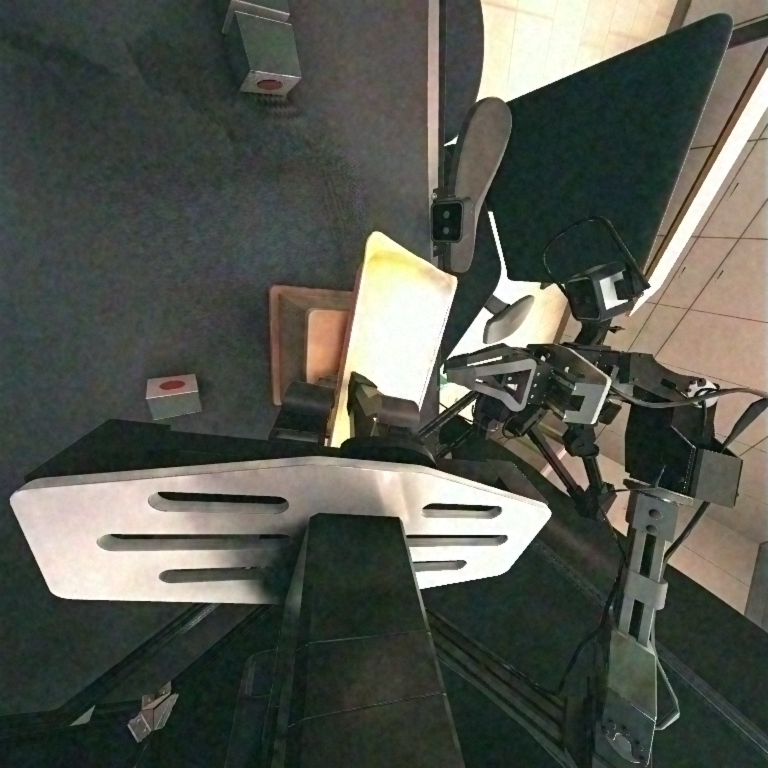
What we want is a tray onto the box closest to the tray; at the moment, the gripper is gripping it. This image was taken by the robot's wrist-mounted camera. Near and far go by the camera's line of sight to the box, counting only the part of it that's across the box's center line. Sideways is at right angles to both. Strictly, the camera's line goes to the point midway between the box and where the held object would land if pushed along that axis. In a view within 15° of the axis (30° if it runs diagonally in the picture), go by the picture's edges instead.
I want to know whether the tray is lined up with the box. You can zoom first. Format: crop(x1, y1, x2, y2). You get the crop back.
crop(140, 50, 590, 500)
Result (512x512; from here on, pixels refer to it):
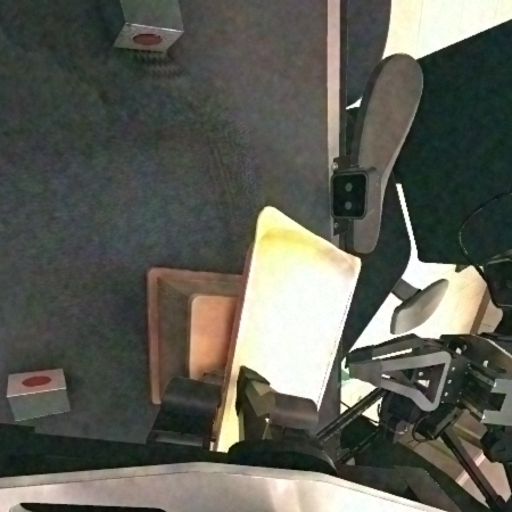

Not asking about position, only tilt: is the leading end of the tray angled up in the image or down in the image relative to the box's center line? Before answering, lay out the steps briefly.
Leading end at (282, 368)
10 mm back along its center line: (291, 372)
If it were straight, that would be at (289, 373)
The difference has a component of 2.0 px up in the image
At about 1.2 px/mm, that's 2.0 / 1.2 = 1.7 mm
Its rear end leans asin(1.7 / 10) = 10° that way, so its leading end points down in the image
Answer: down

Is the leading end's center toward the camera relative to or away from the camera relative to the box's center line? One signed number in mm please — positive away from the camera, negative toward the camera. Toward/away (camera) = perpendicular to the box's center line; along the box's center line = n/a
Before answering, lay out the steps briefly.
Leading end at (282, 368), box at (266, 379)
Gap along the axis ≈ 19.8 mm
Pushed straight on, it lands at (268, 359)
Its miss has a component of 10.0 px toward the camera
Scale that way ≈ 0.76 px/mm
Offset = 10.0 / 0.76 = 13.2 mm
Answer: -13.2

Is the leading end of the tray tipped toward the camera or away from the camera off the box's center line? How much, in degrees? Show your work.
Leading end at (282, 368)
10 mm back along its center line: (291, 372)
If it were straight, that would be at (289, 373)
The difference has a component of 1.1 px away from the camera
At about 0.77 px/mm, that's 1.1 / 0.77 = 1.4 mm
Its rear end leans asin(1.4 / 10) = 8° that way, so its leading end points toward the camera
Answer: toward, 8°

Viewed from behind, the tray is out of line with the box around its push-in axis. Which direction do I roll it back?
Counterclockwise

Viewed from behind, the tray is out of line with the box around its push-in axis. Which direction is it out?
Clockwise

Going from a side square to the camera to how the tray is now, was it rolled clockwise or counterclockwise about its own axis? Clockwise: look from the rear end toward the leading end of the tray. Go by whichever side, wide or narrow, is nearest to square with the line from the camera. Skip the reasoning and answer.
counterclockwise

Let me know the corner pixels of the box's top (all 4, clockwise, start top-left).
(191, 294), (339, 301), (305, 423), (185, 465)

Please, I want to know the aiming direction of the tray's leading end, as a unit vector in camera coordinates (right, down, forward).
[-0.76, -0.36, 0.54]
